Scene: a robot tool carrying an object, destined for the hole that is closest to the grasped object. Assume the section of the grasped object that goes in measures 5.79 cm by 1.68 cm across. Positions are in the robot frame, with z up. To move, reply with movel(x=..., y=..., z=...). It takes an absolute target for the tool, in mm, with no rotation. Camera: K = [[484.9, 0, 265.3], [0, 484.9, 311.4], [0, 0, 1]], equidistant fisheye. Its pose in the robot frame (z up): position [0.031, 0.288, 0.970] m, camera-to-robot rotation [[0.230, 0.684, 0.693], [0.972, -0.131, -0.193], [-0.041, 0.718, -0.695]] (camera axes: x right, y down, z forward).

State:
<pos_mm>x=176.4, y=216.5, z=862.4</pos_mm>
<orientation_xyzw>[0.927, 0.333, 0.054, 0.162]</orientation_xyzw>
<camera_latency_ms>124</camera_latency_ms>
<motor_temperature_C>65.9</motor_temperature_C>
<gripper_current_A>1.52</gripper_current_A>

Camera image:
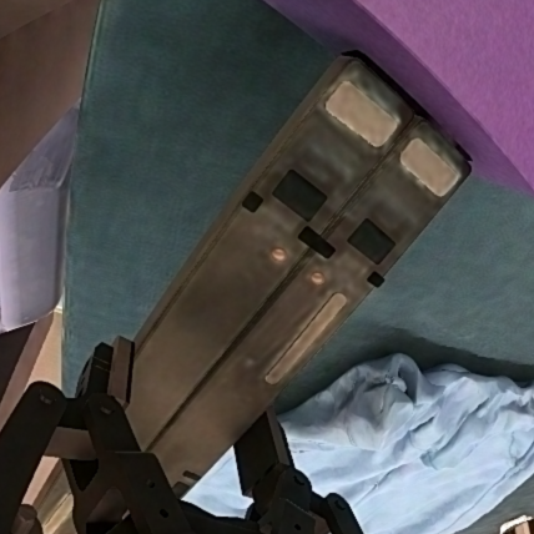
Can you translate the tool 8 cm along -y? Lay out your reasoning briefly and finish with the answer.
Now at x=176.4, y=216.5, z=862.4
Move by x=0.0, y=-80.0, z=0.0
x: 176.4 + 0.0 = 176.4
y: 216.5 - 80.0 = 136.5
z: 862.4 + 0.0 = 862.4
Final answer: movel(x=176.4, y=136.5, z=862.4)

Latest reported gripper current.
1.52 A
